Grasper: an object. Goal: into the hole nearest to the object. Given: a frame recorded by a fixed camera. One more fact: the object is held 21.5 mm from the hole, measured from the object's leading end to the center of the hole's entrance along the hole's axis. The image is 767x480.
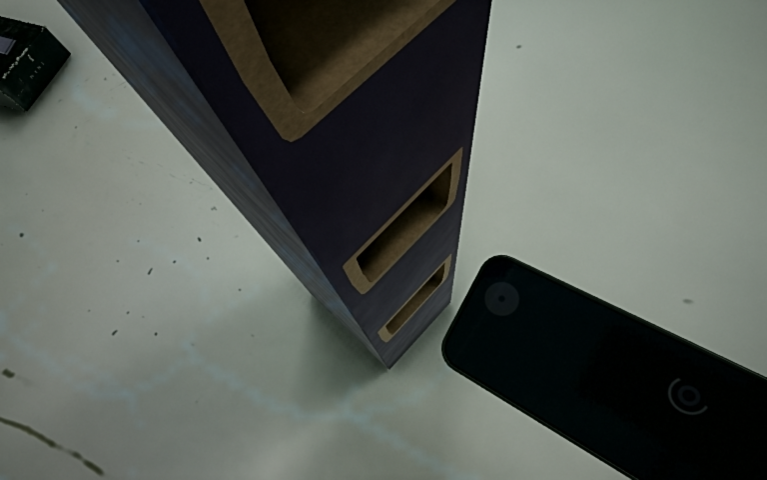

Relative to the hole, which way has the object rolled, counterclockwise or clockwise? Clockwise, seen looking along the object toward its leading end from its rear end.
counterclockwise
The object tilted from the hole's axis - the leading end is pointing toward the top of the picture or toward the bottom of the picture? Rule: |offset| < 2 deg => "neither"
down
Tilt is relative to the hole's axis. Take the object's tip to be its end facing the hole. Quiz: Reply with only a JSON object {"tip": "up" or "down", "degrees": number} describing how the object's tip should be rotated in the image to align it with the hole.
{"tip": "up", "degrees": 12}
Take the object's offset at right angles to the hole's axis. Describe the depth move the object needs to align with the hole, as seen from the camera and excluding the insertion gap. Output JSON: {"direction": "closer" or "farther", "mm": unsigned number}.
{"direction": "closer", "mm": 7.5}
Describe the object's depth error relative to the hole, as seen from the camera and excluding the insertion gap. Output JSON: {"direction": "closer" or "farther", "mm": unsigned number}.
{"direction": "farther", "mm": 7.5}
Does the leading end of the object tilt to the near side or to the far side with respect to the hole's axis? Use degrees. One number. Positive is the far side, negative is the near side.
4
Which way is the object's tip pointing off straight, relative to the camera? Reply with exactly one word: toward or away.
away
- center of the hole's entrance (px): [408, 227]
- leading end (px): [468, 304]
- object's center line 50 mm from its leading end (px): [698, 429]
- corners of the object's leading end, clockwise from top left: [487, 252], [497, 264], [451, 350], [435, 351]
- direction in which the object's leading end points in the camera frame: [-0.81, -0.42, 0.40]
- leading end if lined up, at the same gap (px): [479, 285]
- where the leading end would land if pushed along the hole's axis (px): [402, 249]
